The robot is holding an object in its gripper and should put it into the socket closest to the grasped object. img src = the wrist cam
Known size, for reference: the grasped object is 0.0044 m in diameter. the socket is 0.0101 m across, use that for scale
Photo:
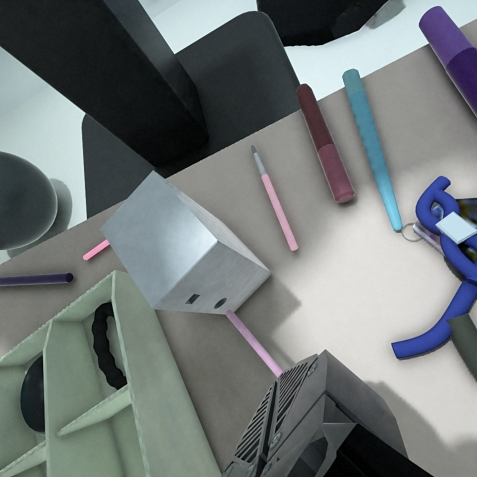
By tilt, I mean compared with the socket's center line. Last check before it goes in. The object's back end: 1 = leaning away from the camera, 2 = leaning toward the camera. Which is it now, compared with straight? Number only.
2
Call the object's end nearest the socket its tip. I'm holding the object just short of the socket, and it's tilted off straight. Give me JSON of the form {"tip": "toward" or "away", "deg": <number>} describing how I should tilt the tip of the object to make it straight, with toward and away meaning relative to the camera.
{"tip": "toward", "deg": 10}
